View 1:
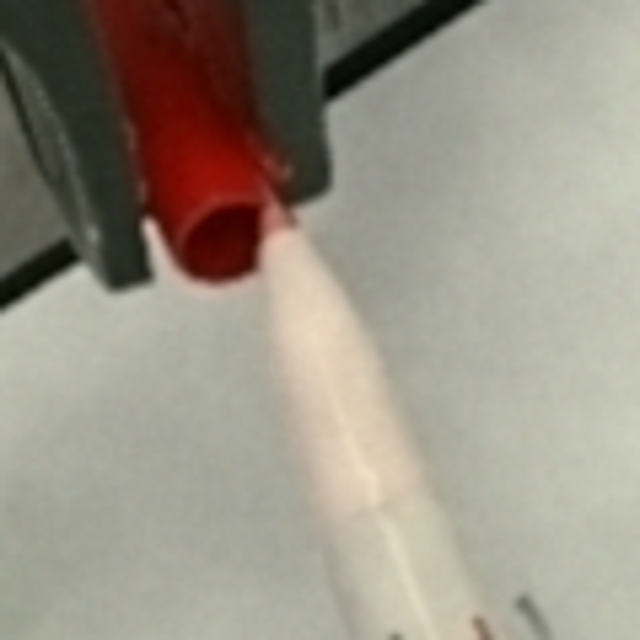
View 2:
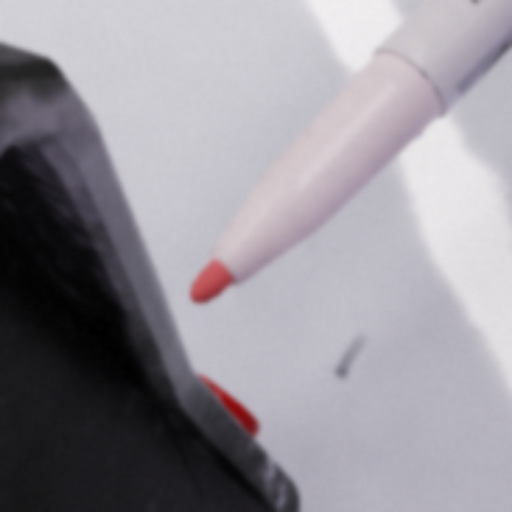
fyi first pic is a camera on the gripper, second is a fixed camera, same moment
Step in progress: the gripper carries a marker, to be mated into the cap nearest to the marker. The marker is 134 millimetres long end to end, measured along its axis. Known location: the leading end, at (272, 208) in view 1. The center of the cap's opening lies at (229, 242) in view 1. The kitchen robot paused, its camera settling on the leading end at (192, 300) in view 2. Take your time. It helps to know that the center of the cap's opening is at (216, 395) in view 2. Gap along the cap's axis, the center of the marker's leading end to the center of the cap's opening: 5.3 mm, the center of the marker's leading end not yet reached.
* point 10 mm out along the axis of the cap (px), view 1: (268, 316)
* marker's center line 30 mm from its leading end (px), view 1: (376, 505)
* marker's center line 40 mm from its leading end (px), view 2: (449, 41)
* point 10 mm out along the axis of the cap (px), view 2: (272, 311)
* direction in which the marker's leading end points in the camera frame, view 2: [-0.71, 0.61, -0.35]
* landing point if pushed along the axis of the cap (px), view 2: (161, 346)
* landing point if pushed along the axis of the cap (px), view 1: (251, 169)
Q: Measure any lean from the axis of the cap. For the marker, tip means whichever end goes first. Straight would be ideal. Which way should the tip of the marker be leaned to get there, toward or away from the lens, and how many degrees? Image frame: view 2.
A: Away from the lens, 2°
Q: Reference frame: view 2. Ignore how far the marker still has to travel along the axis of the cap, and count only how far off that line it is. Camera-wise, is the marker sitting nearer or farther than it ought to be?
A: nearer
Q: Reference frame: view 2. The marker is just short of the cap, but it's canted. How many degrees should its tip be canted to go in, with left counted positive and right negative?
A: -10°
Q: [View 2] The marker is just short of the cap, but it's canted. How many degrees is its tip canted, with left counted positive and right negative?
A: +10°
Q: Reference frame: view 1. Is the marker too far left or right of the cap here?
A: right
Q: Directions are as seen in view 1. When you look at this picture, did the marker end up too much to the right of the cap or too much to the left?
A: right
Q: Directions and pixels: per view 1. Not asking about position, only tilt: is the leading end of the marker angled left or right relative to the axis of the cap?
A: right
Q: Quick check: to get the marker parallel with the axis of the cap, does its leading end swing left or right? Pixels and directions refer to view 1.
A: left
